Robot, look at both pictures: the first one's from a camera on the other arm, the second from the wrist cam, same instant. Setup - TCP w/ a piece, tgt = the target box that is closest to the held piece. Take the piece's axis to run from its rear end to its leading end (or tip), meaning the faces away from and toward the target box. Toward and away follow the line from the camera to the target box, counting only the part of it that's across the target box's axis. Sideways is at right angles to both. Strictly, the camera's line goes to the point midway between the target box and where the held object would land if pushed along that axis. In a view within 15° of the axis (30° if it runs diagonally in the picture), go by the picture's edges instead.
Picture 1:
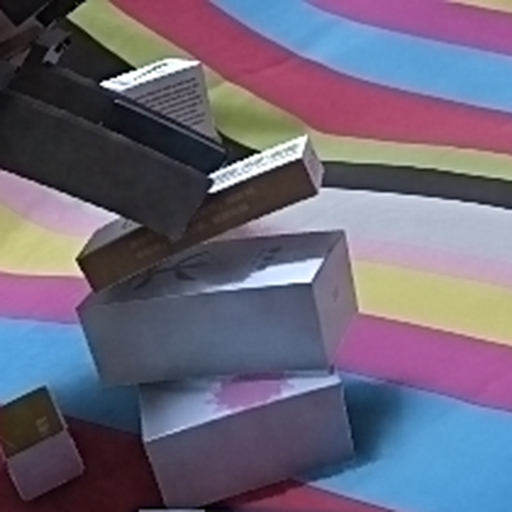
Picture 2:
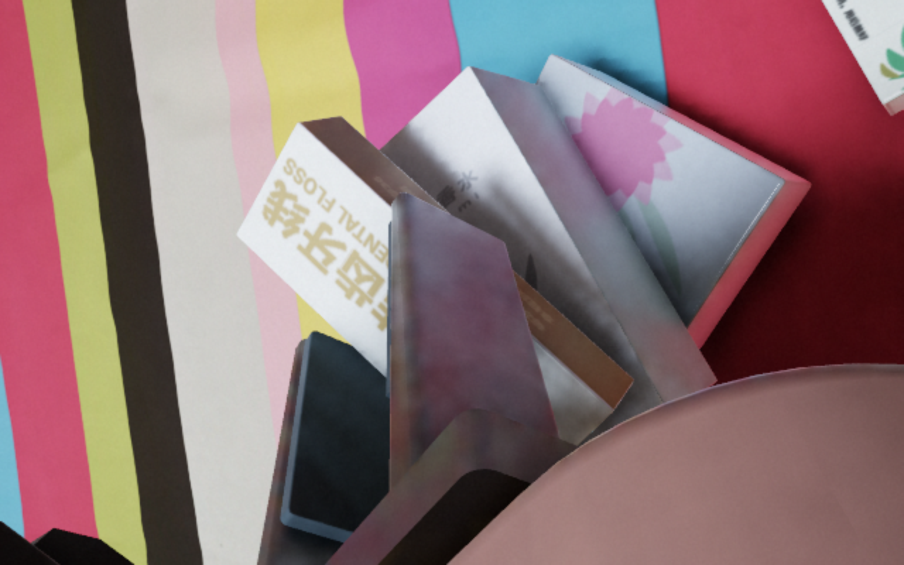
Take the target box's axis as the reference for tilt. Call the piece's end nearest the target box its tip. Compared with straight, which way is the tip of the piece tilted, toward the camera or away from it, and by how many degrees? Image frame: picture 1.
Toward the camera, 6°
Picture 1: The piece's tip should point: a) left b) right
a
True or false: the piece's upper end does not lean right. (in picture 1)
true
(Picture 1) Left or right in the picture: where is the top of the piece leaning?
Left
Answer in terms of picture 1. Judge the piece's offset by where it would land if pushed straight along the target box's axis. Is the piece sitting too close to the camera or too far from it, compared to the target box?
Too far
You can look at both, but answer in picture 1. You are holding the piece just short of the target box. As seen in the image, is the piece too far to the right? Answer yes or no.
Yes
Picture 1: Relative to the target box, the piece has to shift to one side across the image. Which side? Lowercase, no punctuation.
left
